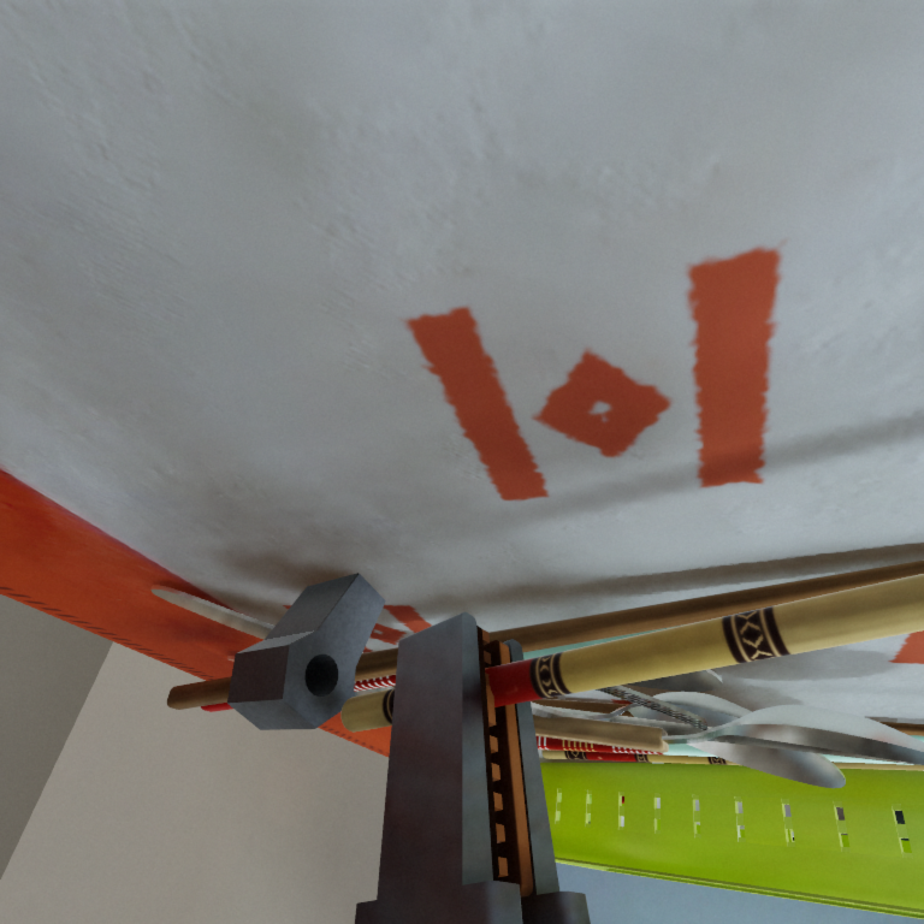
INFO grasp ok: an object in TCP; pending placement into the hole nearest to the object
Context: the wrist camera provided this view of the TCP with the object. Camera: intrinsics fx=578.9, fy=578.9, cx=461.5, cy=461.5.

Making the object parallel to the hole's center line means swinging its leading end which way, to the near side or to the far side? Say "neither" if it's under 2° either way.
Far side
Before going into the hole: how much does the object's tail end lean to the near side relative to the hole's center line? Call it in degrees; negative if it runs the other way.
-3
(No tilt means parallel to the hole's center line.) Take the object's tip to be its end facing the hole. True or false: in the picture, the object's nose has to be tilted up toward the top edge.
True
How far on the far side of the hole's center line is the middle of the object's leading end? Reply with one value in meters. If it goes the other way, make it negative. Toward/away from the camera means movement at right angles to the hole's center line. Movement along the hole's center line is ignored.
0.0041
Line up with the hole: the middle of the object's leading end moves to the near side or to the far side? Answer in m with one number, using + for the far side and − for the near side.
-0.0041
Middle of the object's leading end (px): (351, 715)
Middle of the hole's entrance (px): (322, 675)
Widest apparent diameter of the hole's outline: 43 px
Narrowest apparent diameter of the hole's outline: 33 px
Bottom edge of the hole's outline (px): (321, 696)
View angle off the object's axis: 42°
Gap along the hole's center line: 0.0045 m
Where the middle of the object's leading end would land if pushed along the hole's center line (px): (337, 715)
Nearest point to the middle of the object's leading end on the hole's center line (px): (335, 673)
